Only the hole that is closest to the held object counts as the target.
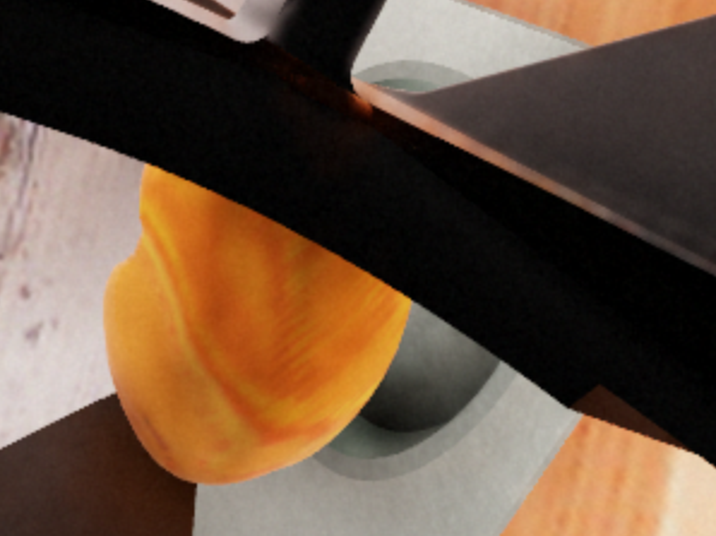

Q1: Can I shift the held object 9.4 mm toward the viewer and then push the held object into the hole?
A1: Yes. It's already straight, so go ahead.
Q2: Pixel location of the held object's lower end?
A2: (278, 266)
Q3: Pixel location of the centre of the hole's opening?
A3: (371, 259)
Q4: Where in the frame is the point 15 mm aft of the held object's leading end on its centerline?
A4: (215, 275)
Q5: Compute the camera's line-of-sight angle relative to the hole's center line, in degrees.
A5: 29
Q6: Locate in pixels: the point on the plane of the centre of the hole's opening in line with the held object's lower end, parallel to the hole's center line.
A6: (329, 262)
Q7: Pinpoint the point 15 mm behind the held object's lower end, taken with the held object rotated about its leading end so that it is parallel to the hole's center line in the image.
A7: (215, 272)
